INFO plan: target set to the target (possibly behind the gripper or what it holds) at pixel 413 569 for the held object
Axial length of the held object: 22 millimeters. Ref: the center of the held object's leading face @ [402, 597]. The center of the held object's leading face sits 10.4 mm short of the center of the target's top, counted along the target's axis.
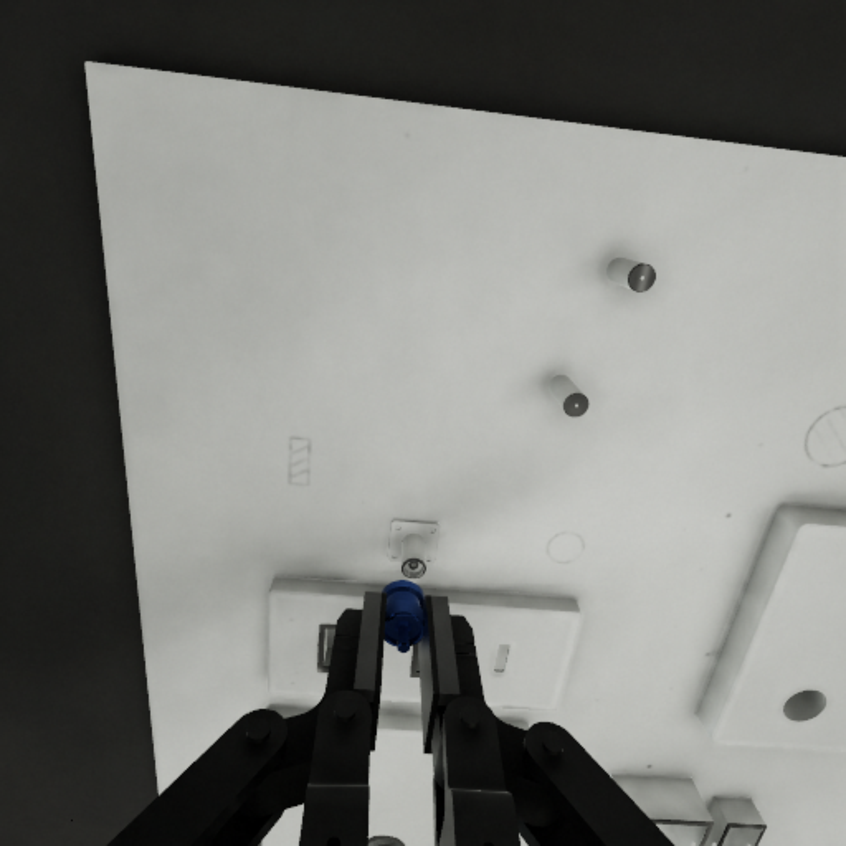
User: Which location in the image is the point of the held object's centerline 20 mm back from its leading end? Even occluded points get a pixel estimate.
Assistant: [402, 642]

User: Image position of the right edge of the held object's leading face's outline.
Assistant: [424, 597]

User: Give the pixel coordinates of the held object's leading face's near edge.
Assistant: [402, 578]

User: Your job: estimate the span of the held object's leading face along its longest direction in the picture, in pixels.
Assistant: 45 px

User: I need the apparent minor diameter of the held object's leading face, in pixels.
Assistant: 36 px

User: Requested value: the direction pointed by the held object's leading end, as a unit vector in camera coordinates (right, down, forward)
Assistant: [-0.04, -0.36, 0.93]

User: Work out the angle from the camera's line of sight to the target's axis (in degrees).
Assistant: 36.6°

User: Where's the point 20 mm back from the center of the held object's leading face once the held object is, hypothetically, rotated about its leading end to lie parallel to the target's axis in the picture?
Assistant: [401, 643]

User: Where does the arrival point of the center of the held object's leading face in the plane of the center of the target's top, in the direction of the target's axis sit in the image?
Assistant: [402, 577]

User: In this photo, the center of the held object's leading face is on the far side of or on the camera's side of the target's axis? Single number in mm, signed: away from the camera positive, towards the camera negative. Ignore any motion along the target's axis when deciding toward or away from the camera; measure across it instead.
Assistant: 3
